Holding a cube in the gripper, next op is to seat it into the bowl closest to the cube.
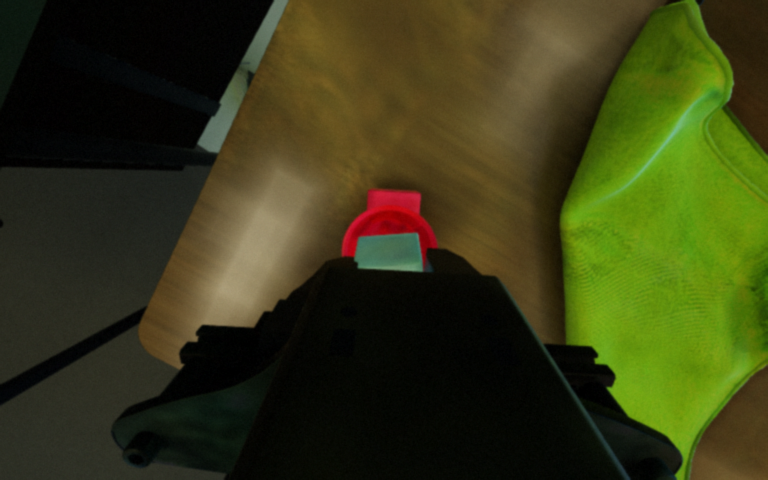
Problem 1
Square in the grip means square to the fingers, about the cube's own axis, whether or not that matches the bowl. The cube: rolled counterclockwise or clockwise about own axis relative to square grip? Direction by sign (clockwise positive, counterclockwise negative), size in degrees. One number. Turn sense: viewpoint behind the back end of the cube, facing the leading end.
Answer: -8

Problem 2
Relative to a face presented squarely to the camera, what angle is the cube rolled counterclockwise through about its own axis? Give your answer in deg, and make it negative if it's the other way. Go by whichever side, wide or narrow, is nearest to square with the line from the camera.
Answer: +5

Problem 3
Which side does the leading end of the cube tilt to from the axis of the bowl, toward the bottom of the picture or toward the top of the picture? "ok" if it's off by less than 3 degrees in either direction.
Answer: Up

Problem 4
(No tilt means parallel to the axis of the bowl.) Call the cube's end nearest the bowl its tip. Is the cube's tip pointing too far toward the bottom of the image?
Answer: No

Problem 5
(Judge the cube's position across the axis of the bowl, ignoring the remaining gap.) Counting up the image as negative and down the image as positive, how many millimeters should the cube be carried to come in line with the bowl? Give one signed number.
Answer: +4 mm

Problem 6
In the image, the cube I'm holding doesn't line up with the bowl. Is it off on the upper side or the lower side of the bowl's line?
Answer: upper
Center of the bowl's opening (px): (389, 253)
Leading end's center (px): (390, 260)
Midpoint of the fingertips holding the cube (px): (390, 281)
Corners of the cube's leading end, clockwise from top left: (357, 235), (417, 231), (420, 282), (365, 286)
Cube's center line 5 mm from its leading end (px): (390, 266)
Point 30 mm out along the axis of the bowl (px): (389, 270)
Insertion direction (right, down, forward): [0.01, -0.19, 0.98]

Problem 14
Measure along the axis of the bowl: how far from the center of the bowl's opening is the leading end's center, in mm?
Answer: Can't tell exactly when looking along the axis: about 20 to 37 mm. A look from the side would settle it.
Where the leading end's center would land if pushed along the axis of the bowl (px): (389, 244)
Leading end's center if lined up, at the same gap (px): (389, 270)
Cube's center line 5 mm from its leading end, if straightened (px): (390, 263)
